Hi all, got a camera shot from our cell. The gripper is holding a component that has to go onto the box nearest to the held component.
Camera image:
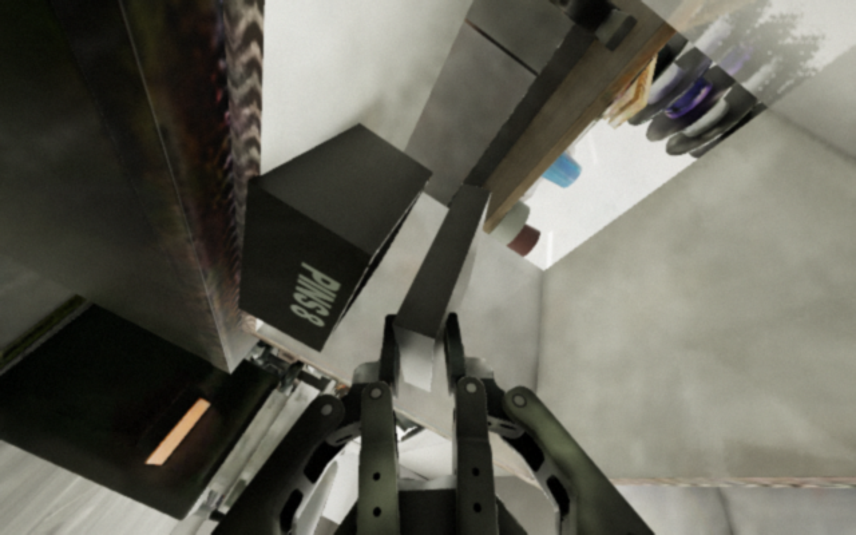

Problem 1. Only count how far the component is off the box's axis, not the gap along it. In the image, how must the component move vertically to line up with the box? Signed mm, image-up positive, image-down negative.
-2 mm
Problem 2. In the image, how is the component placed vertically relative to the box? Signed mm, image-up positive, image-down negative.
+2 mm
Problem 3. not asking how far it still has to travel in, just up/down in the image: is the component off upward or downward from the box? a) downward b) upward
b
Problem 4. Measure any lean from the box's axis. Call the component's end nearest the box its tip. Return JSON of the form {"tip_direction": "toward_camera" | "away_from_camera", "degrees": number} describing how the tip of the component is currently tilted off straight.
{"tip_direction": "away_from_camera", "degrees": 20}
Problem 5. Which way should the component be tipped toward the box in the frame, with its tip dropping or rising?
rising
